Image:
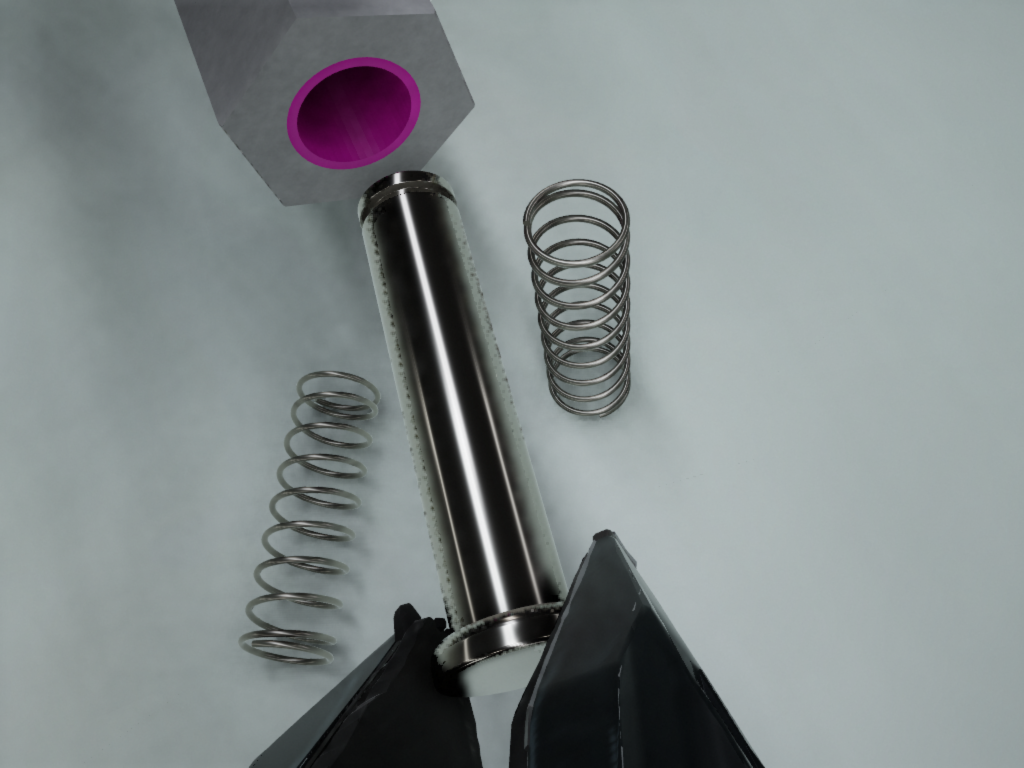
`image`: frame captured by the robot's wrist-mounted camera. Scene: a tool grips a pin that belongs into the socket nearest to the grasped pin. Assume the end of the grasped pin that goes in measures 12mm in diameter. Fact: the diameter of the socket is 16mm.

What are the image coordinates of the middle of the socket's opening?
[355, 116]

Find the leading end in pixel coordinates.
[405, 201]

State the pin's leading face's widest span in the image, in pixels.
98

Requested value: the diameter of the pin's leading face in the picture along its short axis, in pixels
65

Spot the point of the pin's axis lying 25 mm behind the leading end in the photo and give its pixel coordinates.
[449, 372]

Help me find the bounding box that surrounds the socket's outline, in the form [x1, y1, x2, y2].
[297, 66, 411, 161]

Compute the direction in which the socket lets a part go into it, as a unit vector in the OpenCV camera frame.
[-0.38, -0.79, 0.48]

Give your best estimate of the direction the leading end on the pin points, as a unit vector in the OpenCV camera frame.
[-0.24, -0.84, 0.48]

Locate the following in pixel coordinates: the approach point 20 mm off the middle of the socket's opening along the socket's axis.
[403, 219]

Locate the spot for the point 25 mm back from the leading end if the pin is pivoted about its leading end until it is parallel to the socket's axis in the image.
[480, 359]

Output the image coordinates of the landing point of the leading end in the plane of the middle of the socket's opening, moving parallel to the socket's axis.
[355, 95]

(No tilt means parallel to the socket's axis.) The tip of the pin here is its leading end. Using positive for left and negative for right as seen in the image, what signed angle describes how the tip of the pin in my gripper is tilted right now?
-9°

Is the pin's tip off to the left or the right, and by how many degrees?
The right, 9°

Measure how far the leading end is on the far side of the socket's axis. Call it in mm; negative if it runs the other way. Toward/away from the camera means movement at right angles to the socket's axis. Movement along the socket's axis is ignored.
-3.3

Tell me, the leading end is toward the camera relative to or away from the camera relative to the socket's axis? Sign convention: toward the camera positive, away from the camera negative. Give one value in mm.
3.3
